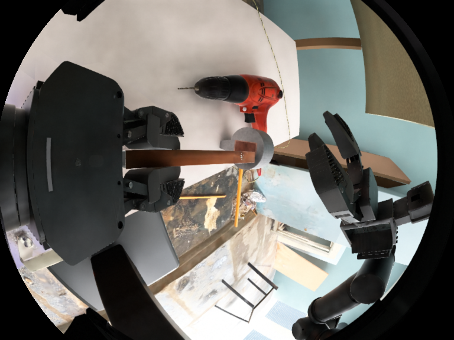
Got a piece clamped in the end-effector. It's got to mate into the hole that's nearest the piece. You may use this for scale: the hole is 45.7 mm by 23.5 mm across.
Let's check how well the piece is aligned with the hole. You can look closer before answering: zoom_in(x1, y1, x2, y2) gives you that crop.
zoom_in(160, 90, 280, 210)
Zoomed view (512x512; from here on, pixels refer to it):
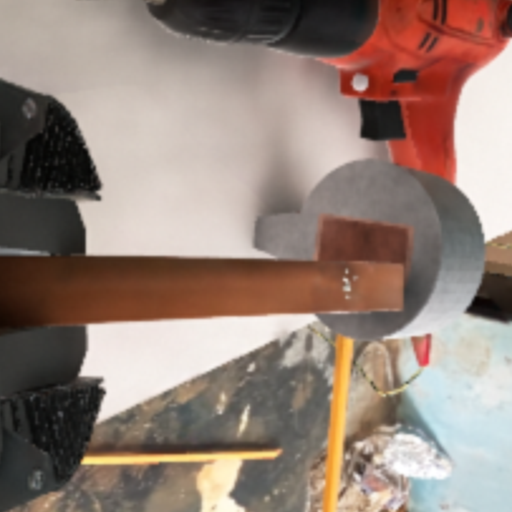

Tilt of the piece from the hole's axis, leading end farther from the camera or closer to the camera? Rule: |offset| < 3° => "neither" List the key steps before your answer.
If it were straight, the piece would be seen about 35° from end-on
It's seen about 40° from end-on
Its back end leans 40 - 35 = 5° farther from the camera, so its leading end points closer to the camera
Answer: closer

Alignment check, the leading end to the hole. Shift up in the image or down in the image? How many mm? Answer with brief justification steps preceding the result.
Leading end at (364, 285), hole at (361, 249)
Gap along the axis ≈ 6.4 mm
Pushed straight in, it lands at (373, 285)
Its miss has a component of 35.6 px down in the image
Scale that way ≈ 2.35 px/mm
Offset = 35.6 / 2.35 = 15.1 mm
Answer: up, 15.1 mm

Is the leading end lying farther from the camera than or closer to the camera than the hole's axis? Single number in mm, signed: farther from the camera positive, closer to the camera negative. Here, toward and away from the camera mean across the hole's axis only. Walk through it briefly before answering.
Leading end at (364, 285), hole at (361, 249)
Gap along the axis ≈ 6.4 mm
Pushed straight in, it lands at (373, 285)
Its miss has a component of 13.4 px closer to the camera
Scale that way ≈ 1.93 px/mm
Offset = 13.4 / 1.93 = 6.9 mm
Answer: -6.9

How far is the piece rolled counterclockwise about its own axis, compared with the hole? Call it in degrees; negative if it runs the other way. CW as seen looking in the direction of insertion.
8

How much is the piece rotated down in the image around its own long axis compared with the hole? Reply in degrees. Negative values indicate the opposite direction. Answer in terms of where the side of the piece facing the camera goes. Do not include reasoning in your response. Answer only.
-8
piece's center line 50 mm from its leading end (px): (274, 285)
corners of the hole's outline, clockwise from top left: (323, 216), (410, 228), (402, 285), (316, 268)
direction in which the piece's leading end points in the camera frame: [0.73, -0.06, 0.68]
